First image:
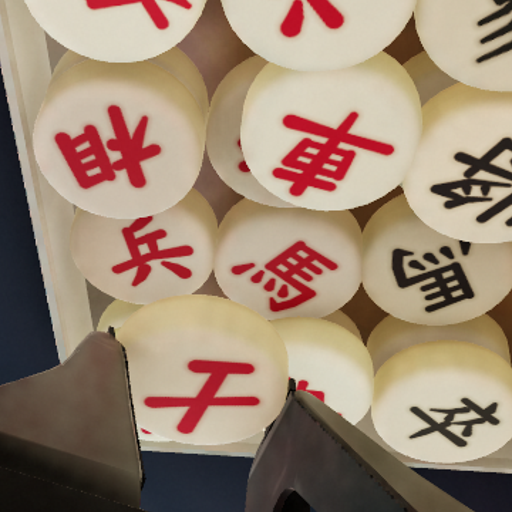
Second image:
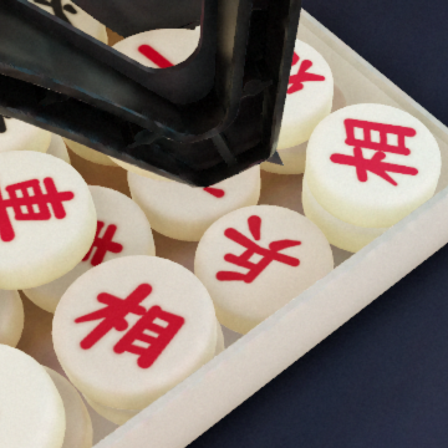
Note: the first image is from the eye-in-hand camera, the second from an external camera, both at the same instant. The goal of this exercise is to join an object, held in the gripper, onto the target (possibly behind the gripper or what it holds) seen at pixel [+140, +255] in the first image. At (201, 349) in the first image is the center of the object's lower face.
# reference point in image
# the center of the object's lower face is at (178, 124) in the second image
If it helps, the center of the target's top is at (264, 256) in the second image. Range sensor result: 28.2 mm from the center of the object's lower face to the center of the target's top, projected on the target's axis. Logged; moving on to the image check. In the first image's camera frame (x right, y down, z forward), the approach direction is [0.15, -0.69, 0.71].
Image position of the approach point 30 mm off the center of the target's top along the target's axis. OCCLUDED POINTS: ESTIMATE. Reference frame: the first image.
(112, 380)
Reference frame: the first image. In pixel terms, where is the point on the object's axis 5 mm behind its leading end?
(198, 374)
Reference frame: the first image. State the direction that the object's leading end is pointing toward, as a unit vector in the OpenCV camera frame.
[0.13, -0.71, 0.69]
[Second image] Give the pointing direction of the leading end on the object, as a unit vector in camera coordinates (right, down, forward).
[-0.10, 0.53, 0.84]
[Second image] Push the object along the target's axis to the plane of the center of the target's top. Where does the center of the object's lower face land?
(192, 226)
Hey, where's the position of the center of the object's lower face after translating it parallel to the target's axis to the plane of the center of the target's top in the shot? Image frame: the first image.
(218, 231)
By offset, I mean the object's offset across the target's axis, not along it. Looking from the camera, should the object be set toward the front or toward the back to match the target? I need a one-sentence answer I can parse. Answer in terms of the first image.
It should be set toward the back.
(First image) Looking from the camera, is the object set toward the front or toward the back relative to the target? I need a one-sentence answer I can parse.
It is set toward the front.
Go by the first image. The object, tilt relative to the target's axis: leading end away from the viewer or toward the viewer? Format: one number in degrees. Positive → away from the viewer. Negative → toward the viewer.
-2
